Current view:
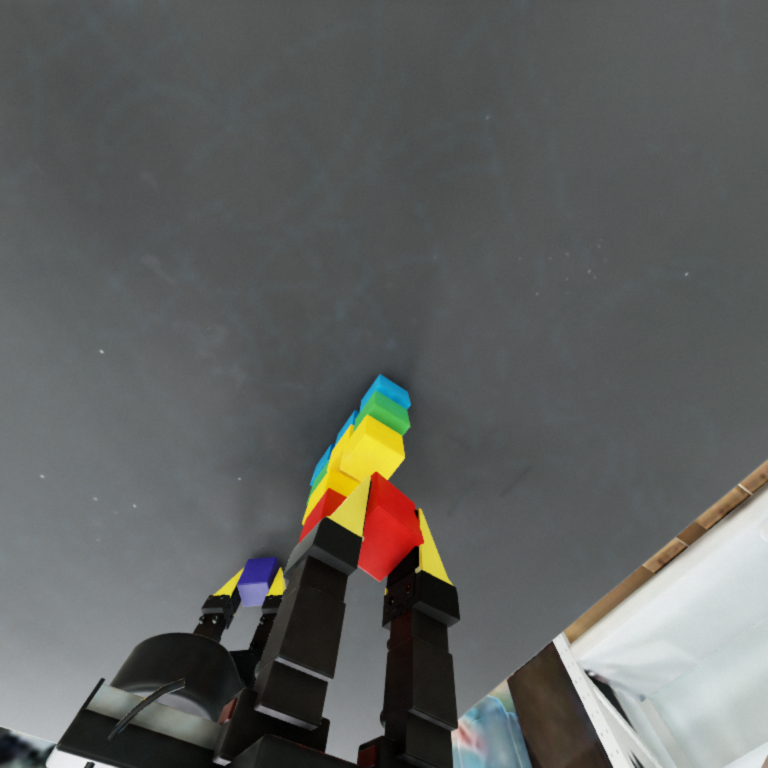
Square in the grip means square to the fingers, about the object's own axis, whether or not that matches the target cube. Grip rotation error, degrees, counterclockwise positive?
-10°
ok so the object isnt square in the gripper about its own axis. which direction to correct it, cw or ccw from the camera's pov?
ccw
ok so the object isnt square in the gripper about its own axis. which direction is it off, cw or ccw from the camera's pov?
cw
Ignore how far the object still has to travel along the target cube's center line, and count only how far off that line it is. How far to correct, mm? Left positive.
3 mm
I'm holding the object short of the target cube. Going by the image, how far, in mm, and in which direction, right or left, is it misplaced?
3 mm, right
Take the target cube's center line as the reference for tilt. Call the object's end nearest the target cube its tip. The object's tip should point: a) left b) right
b
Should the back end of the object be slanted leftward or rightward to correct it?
It should be slanted leftward.
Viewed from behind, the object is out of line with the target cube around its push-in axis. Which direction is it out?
Clockwise
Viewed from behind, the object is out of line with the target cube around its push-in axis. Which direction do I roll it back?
Counterclockwise
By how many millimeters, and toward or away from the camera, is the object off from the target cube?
8 mm away from the camera.
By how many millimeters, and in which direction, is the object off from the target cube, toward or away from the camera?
8 mm away from the camera
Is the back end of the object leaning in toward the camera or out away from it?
toward
